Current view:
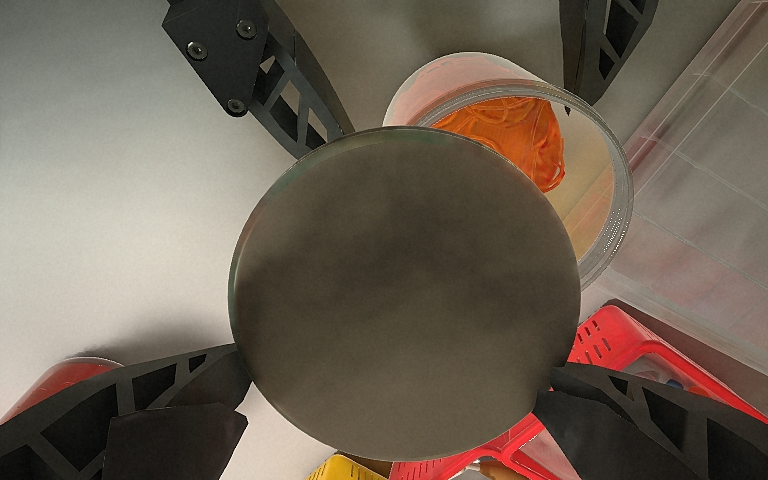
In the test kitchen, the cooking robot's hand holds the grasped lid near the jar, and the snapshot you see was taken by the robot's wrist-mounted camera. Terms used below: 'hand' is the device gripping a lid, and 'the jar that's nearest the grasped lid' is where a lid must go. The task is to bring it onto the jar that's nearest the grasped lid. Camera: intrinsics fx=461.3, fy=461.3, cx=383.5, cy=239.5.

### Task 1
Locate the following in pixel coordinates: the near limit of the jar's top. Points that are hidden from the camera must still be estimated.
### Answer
[479, 95]
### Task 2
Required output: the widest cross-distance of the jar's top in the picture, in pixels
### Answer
265
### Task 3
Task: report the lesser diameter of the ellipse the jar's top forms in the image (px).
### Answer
225
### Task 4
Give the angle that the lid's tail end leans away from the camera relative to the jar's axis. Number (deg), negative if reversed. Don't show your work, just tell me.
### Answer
-14
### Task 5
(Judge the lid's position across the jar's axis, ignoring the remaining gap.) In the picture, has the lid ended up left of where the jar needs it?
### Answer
Yes
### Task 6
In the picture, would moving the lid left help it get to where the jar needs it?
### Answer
No
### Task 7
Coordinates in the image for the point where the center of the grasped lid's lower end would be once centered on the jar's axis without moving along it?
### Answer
[534, 290]
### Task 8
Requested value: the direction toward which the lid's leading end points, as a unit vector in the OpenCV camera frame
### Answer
[0.03, -0.24, 0.97]
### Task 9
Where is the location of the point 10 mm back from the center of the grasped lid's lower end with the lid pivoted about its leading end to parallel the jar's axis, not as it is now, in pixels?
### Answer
[402, 322]
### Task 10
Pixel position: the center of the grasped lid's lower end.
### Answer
[401, 297]
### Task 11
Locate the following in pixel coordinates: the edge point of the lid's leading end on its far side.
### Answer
[443, 438]
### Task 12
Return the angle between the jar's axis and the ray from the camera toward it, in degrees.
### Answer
29
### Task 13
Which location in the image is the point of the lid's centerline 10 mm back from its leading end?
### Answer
[402, 313]
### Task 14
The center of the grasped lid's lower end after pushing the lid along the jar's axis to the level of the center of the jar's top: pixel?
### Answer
[400, 228]
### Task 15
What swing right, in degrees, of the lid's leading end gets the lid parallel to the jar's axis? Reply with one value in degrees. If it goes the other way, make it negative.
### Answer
+4
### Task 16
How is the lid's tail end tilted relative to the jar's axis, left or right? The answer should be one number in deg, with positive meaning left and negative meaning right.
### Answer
-4
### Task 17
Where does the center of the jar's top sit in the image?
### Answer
[502, 222]
